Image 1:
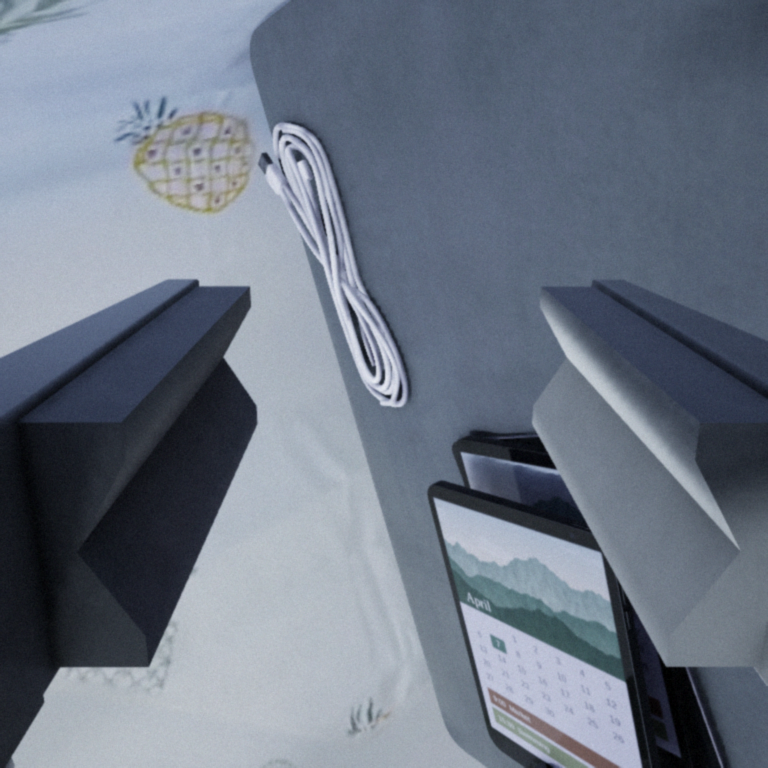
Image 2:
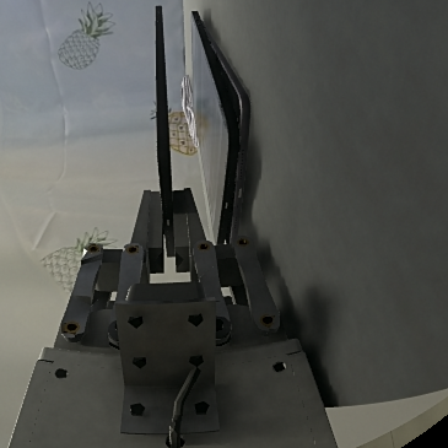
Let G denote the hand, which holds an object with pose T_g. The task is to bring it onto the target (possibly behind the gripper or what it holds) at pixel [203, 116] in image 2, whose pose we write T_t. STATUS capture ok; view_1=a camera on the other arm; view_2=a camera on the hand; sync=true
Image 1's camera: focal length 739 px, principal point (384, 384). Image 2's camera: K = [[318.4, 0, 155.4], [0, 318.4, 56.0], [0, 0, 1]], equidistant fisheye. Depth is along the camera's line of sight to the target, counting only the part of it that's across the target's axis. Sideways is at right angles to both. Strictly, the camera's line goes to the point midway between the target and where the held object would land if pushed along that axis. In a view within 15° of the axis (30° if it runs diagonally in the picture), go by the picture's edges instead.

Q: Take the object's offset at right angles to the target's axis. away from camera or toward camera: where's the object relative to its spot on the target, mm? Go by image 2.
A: toward camera, 16.5 mm
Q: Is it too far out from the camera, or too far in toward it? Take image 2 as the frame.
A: Too far in toward the camera, 16.5 mm.
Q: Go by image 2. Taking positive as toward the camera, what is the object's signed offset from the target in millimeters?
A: +16.5 mm
